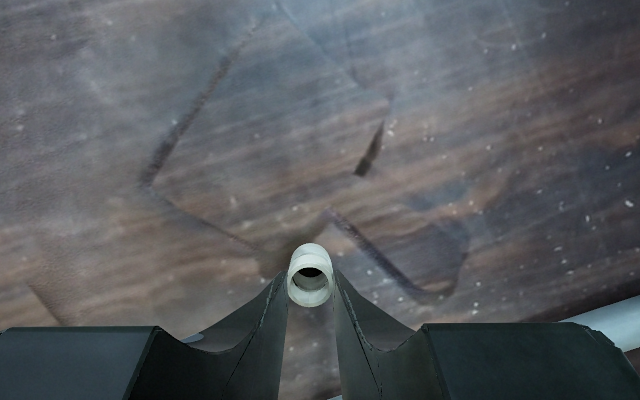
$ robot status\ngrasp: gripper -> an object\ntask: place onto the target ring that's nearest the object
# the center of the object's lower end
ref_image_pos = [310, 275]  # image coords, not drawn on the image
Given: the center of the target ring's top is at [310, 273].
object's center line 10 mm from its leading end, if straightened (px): [309, 283]
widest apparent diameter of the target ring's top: 44 px
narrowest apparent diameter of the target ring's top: 42 px
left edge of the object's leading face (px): [287, 274]
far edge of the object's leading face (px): [309, 296]
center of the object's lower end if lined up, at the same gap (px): [310, 274]
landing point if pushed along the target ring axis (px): [310, 273]
